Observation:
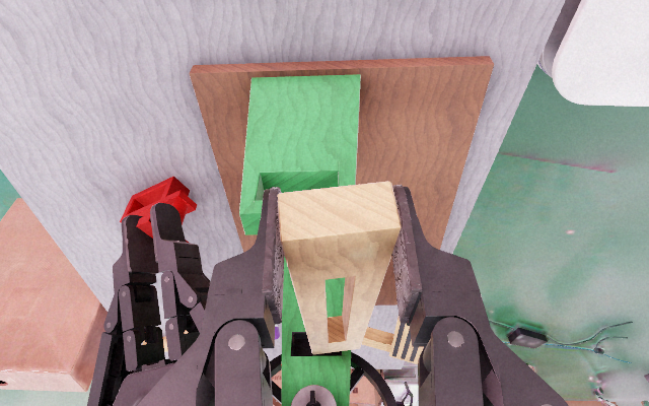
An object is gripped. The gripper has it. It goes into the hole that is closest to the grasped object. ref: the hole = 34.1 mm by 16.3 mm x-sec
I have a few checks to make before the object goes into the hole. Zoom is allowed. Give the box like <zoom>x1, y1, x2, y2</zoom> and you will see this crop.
<zoom>240, 200, 430, 390</zoom>
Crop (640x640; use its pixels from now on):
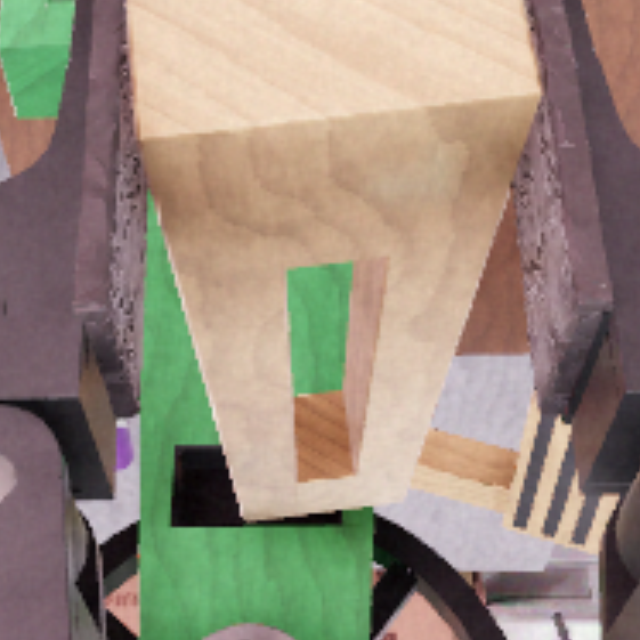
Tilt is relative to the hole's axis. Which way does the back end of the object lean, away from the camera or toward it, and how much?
Toward the camera, 14 degrees.
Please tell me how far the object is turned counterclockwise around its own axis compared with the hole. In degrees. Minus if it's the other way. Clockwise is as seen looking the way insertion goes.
7
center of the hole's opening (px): [255, 484]
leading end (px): [319, 472]
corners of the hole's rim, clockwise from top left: [176, 447], [336, 445], [338, 523], [171, 524]
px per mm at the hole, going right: 4.7
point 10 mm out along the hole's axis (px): [253, 463]
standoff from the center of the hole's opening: 2.2 mm
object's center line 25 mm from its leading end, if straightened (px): [317, 417]
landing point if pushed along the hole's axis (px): [319, 477]
